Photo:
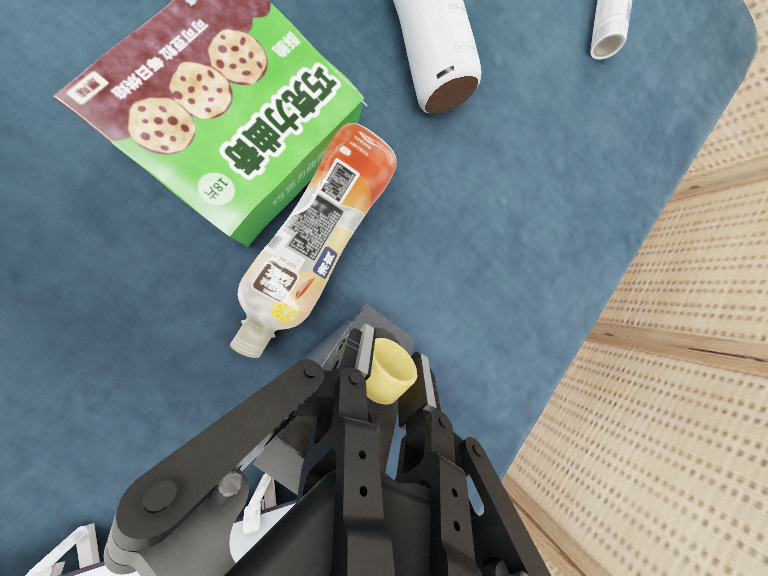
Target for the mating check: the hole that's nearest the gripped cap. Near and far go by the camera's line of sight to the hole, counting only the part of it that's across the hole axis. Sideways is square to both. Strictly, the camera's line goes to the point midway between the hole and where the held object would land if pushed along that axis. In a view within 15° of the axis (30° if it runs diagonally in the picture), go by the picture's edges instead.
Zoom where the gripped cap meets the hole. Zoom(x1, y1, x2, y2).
zoom(330, 340, 450, 460)
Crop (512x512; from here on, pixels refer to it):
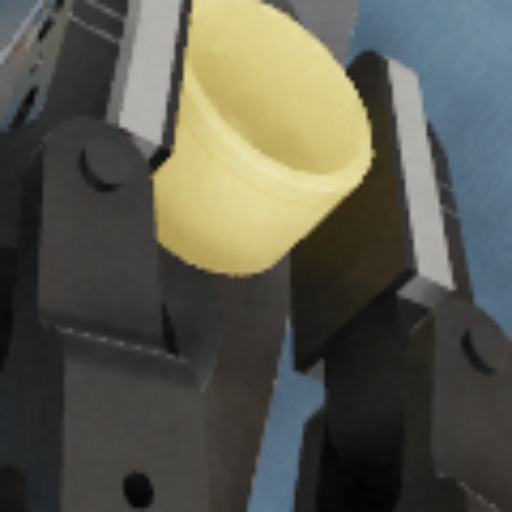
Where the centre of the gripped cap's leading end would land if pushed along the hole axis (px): (121, 250)
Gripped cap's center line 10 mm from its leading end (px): (237, 125)
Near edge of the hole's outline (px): (54, 369)
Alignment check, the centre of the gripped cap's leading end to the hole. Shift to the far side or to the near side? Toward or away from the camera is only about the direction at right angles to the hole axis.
Near side
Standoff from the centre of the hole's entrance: 19.5 mm
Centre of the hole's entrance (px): (125, 295)
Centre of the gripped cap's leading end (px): (195, 173)
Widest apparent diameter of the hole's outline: 242 px
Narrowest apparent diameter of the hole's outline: 183 px
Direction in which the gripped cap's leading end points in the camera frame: [-0.55, 0.75, 0.38]
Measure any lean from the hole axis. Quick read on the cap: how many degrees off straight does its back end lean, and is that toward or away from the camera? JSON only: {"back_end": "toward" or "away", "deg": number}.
{"back_end": "away", "deg": 3}
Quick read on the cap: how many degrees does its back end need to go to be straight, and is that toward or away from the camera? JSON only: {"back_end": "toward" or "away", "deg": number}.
{"back_end": "toward", "deg": 3}
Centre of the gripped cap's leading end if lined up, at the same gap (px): (202, 218)
